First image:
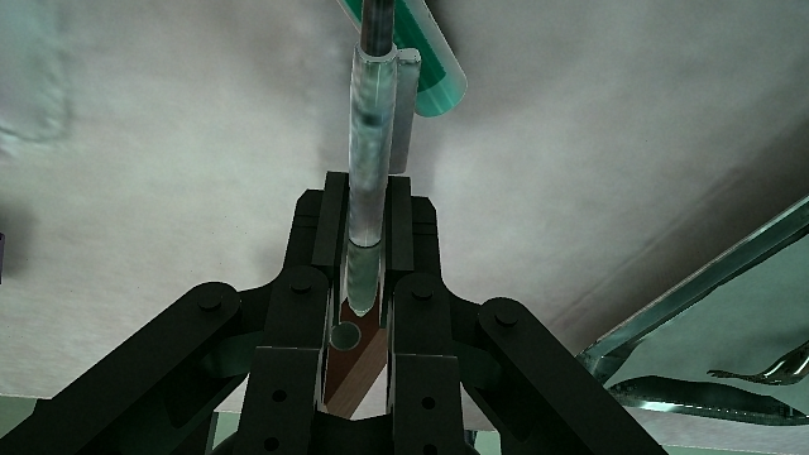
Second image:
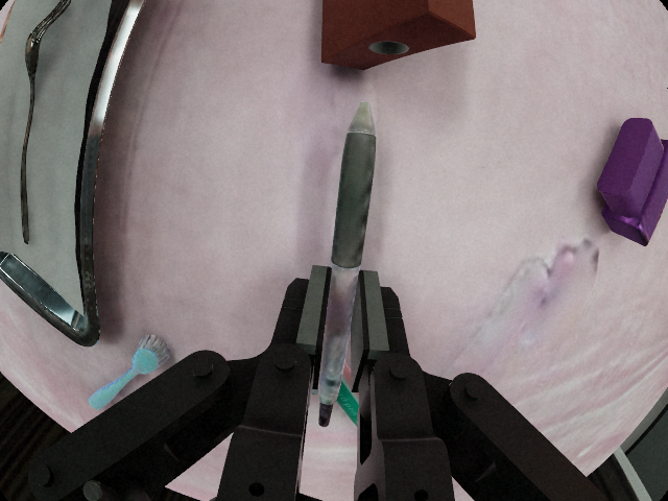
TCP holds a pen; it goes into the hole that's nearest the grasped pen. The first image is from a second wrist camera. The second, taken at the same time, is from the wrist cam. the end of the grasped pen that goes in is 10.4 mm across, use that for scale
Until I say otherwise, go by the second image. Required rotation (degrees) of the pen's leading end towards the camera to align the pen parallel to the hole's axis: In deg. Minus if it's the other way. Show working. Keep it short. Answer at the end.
Leading end at [365, 102]
50 mm back along its center line: [347, 254]
If it were straight, that would be at [360, 254]
The difference has a component of 1.0 px towards the camera
At about 1.05 px/mm, that's 1.0 / 1.05 = 1.0 mm
Its rear end leans asin(1.0 / 50) = 1° that way, so its leading end points away from the camera
So: 1
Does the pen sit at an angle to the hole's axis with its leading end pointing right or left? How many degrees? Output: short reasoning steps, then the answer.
Leading end at [365, 102]
50 mm back along its center line: [347, 254]
If it were straight, that would be at [360, 254]
The difference has a component of 12.8 px left
At about 2.95 px/mm, that's 12.8 / 2.95 = 4.3 mm
Its rear end leans asin(4.3 / 50) = 5° that way, so its leading end points right
So: 5° right
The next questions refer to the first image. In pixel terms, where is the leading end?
[360, 313]
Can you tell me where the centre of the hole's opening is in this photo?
[344, 335]
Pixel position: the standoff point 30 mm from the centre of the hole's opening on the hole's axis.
[337, 299]
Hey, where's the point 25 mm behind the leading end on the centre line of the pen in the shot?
[362, 279]
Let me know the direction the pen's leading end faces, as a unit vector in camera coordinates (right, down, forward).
[-0.08, 0.56, 0.83]
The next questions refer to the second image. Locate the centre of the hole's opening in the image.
[388, 48]
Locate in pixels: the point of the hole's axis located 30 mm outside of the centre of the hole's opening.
[388, 137]
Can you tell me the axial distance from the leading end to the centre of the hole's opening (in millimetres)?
19.1
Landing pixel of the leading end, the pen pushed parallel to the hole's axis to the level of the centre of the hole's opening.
[365, 47]
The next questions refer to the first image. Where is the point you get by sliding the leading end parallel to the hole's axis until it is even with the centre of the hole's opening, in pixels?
[363, 335]
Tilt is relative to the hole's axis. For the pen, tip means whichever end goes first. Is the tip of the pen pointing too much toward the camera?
No
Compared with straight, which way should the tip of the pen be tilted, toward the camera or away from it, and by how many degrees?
Toward the camera, 2°
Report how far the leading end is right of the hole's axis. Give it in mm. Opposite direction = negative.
7.2
